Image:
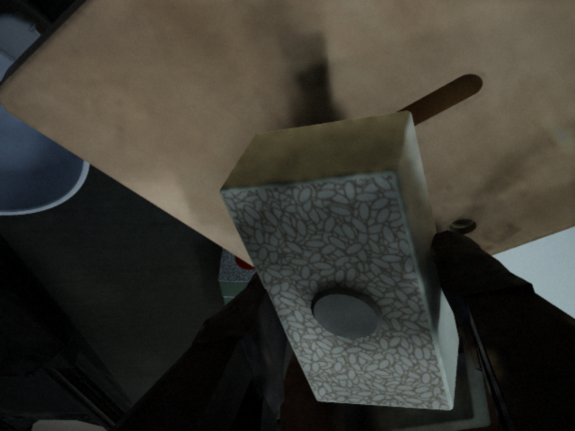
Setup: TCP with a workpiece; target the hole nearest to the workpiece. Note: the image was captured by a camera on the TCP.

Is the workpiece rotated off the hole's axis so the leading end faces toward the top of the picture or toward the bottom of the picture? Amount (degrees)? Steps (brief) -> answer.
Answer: Leading end at (388, 371)
50 mm back along its center line: (340, 226)
If it were straight, that would be at (291, 284)
The difference has a component of 49.6 px toward the top of the picture
At about 3.82 px/mm, that's 49.6 / 3.82 = 13.0 mm
Its rear end leans asin(13.0 / 50) = 15° that way, so its leading end points toward the bottom of the picture
Final answer: Down, 15°

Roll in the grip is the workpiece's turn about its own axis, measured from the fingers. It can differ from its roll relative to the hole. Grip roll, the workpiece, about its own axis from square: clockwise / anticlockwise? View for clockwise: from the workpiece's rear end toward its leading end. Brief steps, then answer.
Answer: Across its leading end, its midline runs from (326, 368) to (456, 373)
Square in the fingers, that would run from (324, 378) to (456, 362)
So it's rolled about 12° clockwise
Final answer: Clockwise

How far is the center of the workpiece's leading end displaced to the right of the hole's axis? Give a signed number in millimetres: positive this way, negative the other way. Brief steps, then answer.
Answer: Leading end at (388, 371), hole at (402, 385)
Gap along the axis ≈ 10.4 mm
Pushed straight in, it lands at (403, 384)
Its miss has a component of 0.8 px to the right
Scale that way ≈ 3.45 px/mm
Offset = 0.8 / 3.45 = 0.2 mm
Final answer: 0.2

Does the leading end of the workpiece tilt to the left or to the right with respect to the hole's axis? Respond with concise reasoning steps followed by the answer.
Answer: Leading end at (388, 371)
50 mm back along its center line: (340, 226)
If it were straight, that would be at (291, 284)
The difference has a component of 46.3 px to the right
At about 4.32 px/mm, that's 46.3 / 4.32 = 10.7 mm
Its rear end leans asin(10.7 / 50) = 12° that way, so its leading end points to the left
Final answer: Left

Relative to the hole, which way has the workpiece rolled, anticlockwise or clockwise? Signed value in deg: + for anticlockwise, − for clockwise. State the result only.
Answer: -8

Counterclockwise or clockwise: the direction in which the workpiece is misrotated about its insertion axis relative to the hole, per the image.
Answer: clockwise

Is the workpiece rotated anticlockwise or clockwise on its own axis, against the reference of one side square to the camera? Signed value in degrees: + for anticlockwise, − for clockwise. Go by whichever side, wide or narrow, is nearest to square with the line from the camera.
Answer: -24

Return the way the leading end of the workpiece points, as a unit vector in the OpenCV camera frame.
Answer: [0.31, 0.78, 0.55]

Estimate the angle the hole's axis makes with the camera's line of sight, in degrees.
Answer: 29°

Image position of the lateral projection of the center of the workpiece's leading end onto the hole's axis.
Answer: (387, 372)
